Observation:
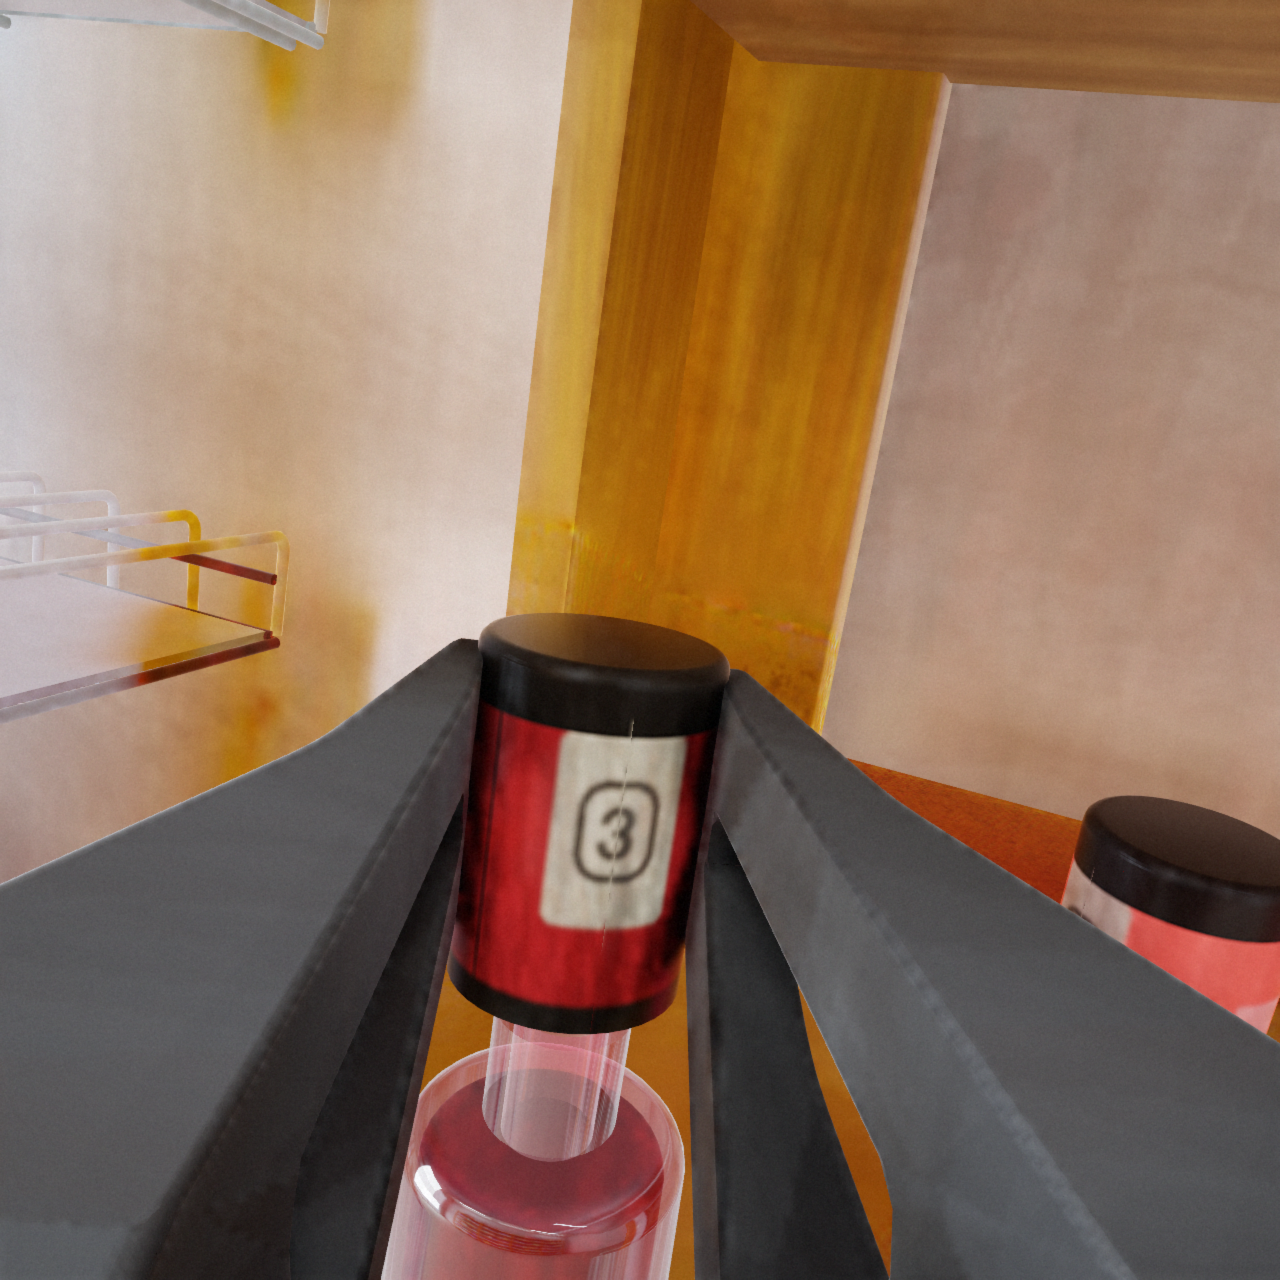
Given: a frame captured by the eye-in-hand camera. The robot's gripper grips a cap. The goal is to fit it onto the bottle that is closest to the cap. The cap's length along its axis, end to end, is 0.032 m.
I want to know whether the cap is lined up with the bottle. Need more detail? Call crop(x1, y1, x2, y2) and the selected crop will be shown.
crop(300, 530, 880, 1110)
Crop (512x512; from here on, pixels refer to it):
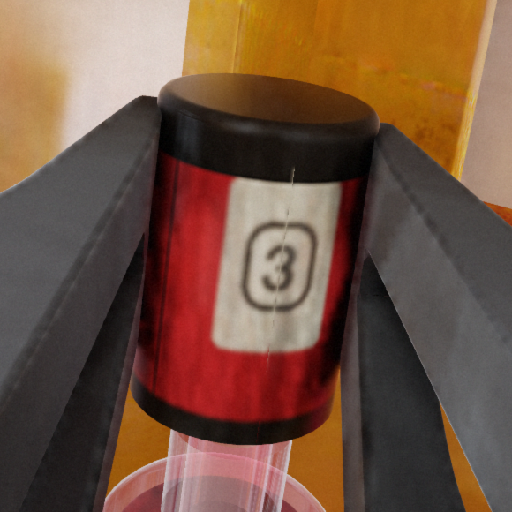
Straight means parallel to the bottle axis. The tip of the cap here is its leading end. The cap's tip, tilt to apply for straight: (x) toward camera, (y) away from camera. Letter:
y
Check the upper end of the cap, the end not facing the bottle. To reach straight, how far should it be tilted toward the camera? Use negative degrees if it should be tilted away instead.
4°
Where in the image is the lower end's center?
(232, 387)
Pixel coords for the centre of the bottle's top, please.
(233, 421)
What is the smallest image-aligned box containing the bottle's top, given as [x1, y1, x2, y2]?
[172, 387, 294, 459]
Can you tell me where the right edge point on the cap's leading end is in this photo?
(334, 400)
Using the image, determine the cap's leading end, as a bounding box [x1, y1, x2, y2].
[129, 339, 333, 445]
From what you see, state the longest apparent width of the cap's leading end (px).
204 px
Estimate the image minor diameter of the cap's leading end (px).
103 px
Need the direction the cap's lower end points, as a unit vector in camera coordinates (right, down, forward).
[-0.13, 0.97, 0.21]
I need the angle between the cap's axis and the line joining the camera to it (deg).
61°
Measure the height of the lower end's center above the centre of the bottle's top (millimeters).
3.9 mm
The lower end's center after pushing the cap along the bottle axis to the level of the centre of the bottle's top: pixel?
(228, 419)
